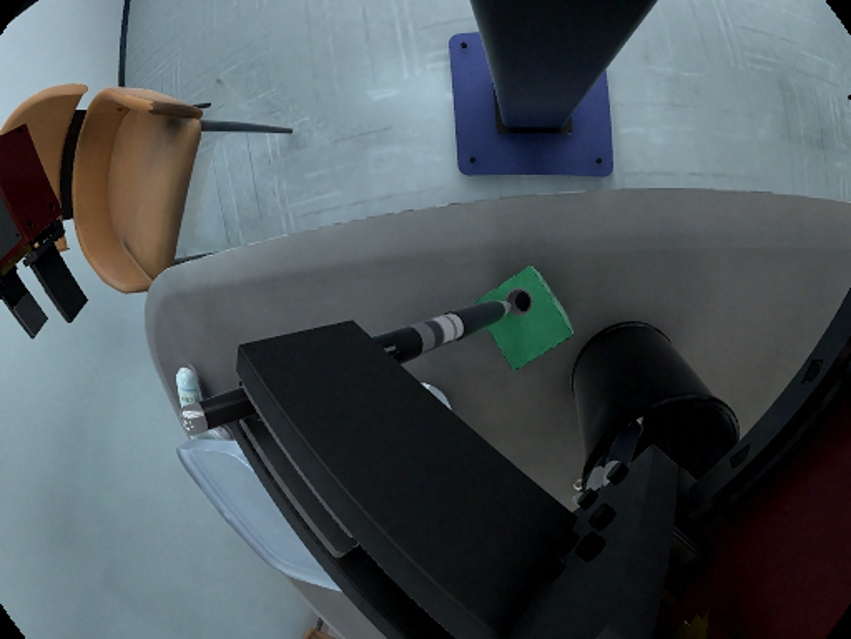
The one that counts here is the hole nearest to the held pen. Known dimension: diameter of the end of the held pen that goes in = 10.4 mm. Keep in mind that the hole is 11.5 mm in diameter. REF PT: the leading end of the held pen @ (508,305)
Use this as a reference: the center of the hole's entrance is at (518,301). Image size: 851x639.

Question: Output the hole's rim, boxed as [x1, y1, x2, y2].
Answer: [506, 289, 530, 313]

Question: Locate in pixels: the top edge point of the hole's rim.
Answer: (518,289)

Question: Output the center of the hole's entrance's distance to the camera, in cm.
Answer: 17.2 cm

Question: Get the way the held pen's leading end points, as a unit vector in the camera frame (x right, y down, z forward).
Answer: [0.59, -0.18, 0.79]

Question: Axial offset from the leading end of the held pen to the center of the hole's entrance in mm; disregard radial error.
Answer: Can't tell exactly when looking along the axis: probably 0 to 9 mm. A look from the side would settle it.

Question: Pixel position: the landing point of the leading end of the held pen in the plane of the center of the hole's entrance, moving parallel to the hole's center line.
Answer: (509,305)

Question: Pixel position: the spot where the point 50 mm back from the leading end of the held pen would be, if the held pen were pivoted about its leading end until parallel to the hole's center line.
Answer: (486,308)

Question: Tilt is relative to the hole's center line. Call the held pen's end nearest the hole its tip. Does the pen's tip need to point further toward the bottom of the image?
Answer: Yes

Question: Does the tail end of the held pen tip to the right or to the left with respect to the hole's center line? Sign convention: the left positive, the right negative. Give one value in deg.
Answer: 14.0

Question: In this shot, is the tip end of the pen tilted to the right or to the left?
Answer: It's tilted to the right.
